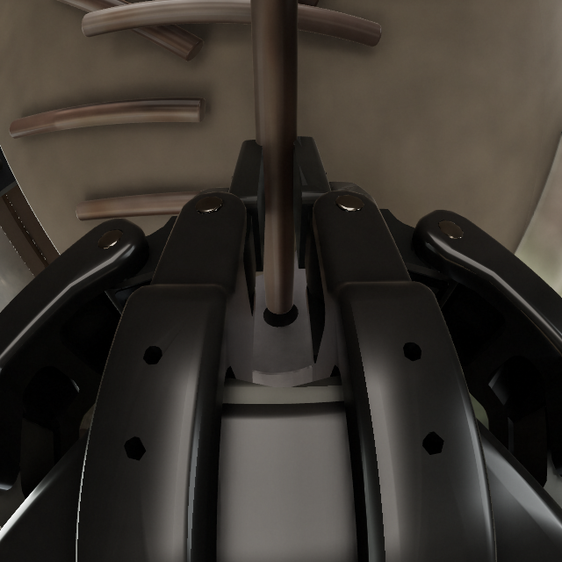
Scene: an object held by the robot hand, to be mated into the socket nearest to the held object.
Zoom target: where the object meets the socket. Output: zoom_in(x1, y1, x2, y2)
zoom_in(220, 220, 350, 350)
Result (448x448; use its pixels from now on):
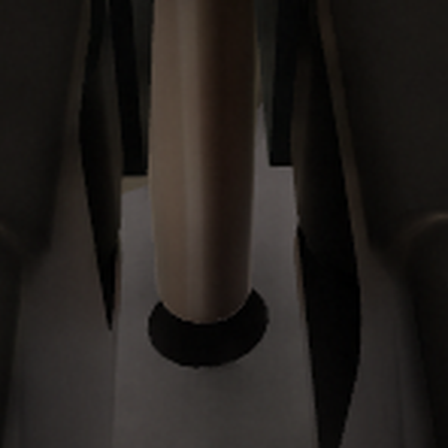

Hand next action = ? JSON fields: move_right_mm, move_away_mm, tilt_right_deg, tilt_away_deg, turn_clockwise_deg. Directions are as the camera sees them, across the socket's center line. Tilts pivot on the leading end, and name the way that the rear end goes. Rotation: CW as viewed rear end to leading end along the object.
{"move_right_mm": -0.3, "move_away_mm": -1.6, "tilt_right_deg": -7, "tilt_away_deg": 4, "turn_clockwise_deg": 0}

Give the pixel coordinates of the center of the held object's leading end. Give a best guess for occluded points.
x=203, y=290

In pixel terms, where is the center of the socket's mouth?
x=207, y=321

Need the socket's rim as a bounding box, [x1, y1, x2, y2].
[147, 277, 268, 367]

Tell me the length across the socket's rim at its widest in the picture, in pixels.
121 px

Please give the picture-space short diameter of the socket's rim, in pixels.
88 px

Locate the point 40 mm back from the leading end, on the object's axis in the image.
x=198, y=27

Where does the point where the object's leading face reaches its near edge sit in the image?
x=210, y=326

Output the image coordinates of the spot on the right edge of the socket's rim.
x=267, y=308

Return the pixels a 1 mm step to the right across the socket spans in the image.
7.6

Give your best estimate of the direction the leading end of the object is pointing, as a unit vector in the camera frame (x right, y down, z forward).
[0.01, 0.72, 0.69]

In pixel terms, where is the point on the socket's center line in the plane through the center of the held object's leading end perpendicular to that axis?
x=203, y=299

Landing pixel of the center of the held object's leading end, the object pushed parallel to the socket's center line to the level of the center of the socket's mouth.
x=208, y=311
